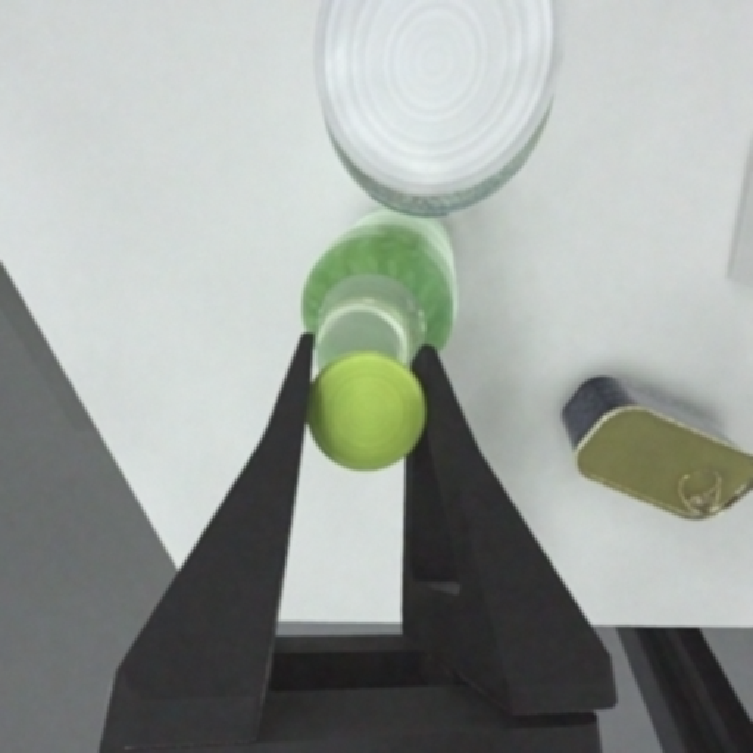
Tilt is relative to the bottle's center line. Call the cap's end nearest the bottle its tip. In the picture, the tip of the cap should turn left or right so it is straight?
right
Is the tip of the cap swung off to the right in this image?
No.
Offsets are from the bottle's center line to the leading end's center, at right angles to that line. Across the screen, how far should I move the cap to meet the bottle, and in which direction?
5.9 mm to the left
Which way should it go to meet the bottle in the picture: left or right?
Left
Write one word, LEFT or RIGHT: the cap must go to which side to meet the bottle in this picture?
LEFT
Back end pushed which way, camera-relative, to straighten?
Away from the camera.
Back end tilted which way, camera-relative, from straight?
Toward the camera.
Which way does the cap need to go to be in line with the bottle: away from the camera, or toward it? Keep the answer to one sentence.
It needs to go toward the camera.
